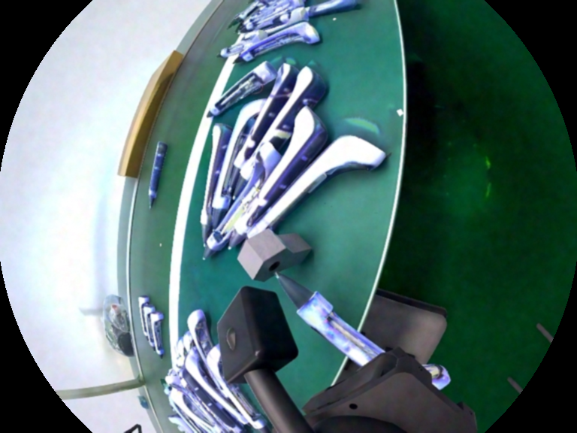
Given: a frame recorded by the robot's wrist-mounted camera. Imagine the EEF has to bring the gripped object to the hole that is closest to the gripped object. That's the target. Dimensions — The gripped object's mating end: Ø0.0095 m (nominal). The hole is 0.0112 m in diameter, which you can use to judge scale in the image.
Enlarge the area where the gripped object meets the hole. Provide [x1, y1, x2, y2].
[230, 210, 330, 310]
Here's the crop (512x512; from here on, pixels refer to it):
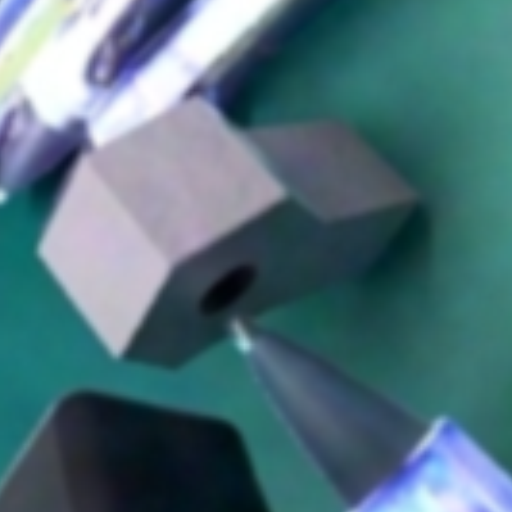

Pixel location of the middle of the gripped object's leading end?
[230, 318]

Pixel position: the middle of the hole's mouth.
[227, 290]

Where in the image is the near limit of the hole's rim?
[218, 279]

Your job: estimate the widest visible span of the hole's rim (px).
74 px

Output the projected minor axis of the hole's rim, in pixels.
27 px

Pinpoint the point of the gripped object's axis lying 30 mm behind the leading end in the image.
[380, 452]

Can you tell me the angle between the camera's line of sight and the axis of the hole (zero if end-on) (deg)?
69 degrees

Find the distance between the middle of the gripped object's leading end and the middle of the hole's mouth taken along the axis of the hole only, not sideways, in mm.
3.6 mm

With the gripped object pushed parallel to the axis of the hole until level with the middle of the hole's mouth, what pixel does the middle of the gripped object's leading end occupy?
[216, 301]

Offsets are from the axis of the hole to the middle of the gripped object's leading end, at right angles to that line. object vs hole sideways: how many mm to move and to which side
2.4 mm, right

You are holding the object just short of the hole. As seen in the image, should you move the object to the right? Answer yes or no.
Yes

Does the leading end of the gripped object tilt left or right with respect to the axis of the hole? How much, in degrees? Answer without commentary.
Left, 7 degrees

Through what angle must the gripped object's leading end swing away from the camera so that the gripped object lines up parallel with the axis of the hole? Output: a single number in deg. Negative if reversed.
11

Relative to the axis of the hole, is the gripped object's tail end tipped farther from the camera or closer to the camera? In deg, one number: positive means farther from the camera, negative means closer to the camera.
11
